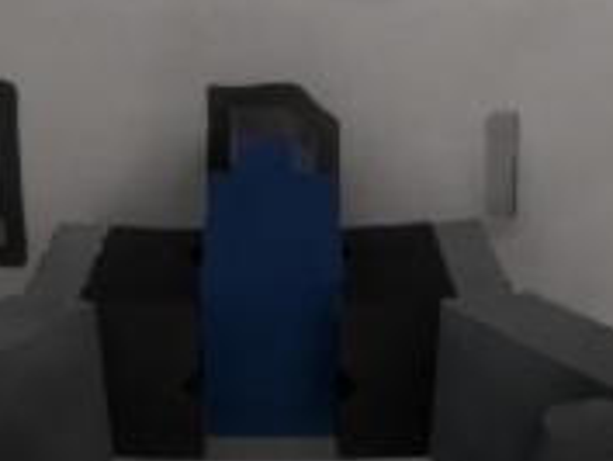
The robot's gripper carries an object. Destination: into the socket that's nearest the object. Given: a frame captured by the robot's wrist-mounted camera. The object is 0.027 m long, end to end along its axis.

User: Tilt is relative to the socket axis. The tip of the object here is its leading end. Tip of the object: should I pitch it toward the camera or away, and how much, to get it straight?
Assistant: Away, 19°
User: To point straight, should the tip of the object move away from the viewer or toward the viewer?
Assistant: away
